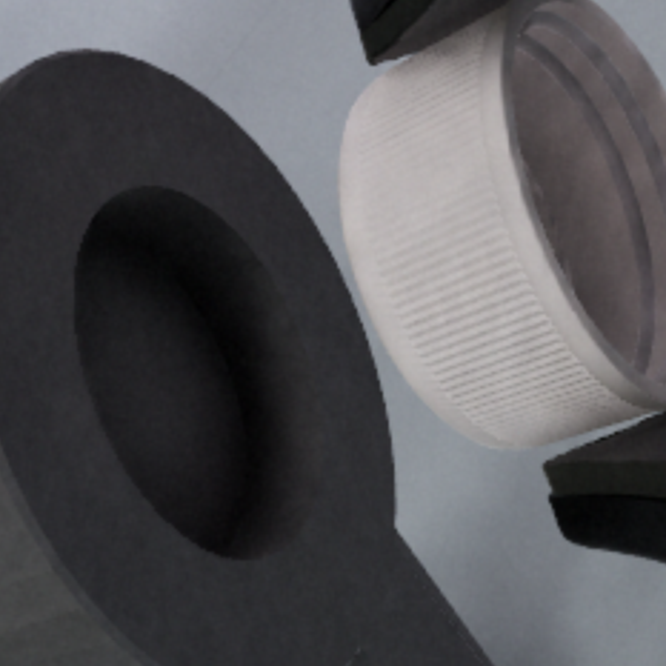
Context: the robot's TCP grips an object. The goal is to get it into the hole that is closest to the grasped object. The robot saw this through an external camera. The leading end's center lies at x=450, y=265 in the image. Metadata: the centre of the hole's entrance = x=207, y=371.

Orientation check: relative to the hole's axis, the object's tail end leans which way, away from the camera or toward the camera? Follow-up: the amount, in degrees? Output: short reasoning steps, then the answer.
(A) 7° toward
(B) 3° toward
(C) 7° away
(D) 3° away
If it were straight, the object would be seen about 65° from end-on
It's seen about 62° from end-on
Its tail end leans 65 - 62 = 3° toward the camera, so its leading end points away from the camera
Answer: B
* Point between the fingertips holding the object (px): x=628, y=199
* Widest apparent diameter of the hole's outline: 392 px
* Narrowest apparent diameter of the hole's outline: 217 px
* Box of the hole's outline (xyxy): [73, 186, 321, 560]
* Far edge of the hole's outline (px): x=299, y=332
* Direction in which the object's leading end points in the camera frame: [-0.69, 0.23, 0.68]
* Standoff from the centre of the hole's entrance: 23.2 mm
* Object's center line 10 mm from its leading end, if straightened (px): x=574, y=214
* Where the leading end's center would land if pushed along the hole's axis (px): x=204, y=367
